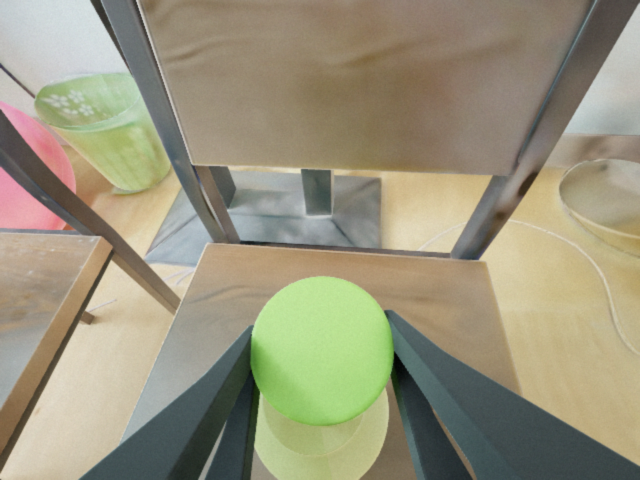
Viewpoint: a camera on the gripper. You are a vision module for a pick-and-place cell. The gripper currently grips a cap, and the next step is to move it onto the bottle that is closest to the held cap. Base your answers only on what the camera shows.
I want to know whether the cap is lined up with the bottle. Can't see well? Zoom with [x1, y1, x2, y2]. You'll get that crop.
[140, 160, 460, 480]
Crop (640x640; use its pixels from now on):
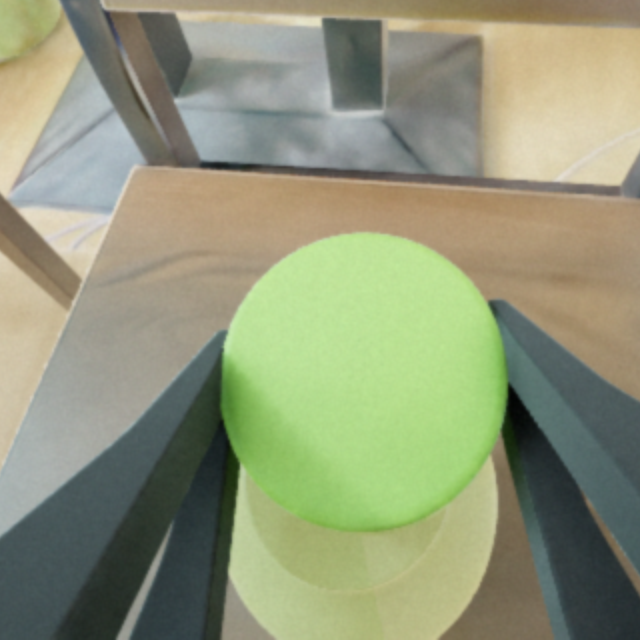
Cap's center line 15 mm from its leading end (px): (363, 371)
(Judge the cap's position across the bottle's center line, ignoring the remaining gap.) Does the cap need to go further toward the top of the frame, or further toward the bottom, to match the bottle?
Further toward the bottom
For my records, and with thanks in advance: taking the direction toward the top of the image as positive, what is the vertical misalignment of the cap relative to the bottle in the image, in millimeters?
+11.4 mm
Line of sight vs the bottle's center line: 9 degrees
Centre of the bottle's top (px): (346, 461)
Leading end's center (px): (367, 390)
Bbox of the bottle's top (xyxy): [241, 354, 453, 592]
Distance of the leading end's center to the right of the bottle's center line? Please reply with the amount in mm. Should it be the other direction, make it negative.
+4.5
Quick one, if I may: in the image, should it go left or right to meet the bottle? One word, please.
left
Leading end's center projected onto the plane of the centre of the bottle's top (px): (369, 399)
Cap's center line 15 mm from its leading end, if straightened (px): (364, 368)
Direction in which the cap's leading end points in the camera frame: [0.06, 0.55, 0.83]
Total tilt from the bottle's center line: 2 degrees
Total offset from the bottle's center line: 12.3 mm
